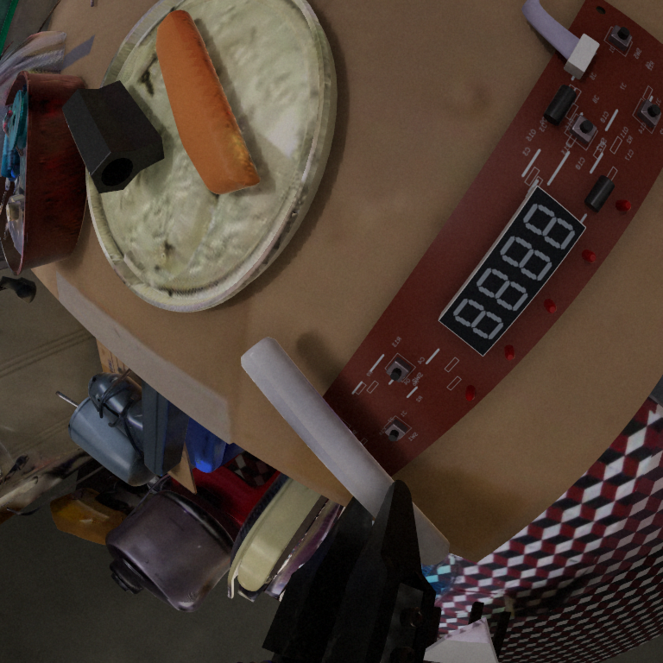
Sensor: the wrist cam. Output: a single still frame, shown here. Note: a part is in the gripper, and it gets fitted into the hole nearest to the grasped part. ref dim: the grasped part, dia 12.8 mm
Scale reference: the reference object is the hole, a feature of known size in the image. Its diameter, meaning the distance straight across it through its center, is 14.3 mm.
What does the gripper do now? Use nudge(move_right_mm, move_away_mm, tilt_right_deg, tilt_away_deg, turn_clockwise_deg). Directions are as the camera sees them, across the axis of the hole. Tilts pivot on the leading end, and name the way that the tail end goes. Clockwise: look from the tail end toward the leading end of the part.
nudge(-5.7, 4.6, -1, -1, 0)
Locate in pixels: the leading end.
(254, 347)
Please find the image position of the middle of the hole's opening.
(117, 172)
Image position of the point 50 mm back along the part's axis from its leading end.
(357, 470)
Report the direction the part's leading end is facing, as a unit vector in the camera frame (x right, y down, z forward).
[-0.62, -0.78, -0.01]
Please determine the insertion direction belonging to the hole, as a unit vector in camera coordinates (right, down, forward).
[-0.62, -0.79, 0.00]
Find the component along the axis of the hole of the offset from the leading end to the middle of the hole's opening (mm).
91.6 mm
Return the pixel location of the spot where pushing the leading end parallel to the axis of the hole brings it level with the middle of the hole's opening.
(125, 157)
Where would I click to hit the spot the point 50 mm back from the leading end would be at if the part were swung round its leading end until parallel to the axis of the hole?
(356, 471)
